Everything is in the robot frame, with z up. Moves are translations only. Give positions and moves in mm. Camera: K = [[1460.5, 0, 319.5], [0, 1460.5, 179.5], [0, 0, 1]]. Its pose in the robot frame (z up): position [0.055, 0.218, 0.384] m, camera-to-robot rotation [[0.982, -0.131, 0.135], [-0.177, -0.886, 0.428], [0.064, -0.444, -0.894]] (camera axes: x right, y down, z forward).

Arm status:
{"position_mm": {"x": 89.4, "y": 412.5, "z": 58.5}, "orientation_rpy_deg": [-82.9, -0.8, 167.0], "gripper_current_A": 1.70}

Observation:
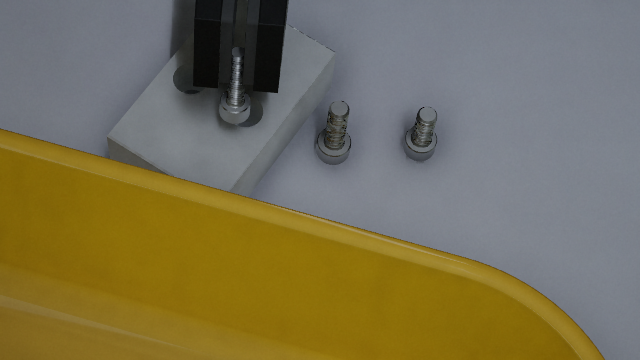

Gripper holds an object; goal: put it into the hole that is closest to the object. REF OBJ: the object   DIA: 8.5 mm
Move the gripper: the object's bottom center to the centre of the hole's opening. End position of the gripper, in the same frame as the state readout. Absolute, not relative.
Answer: {"x": 93.1, "y": 416.2, "z": 51.8}
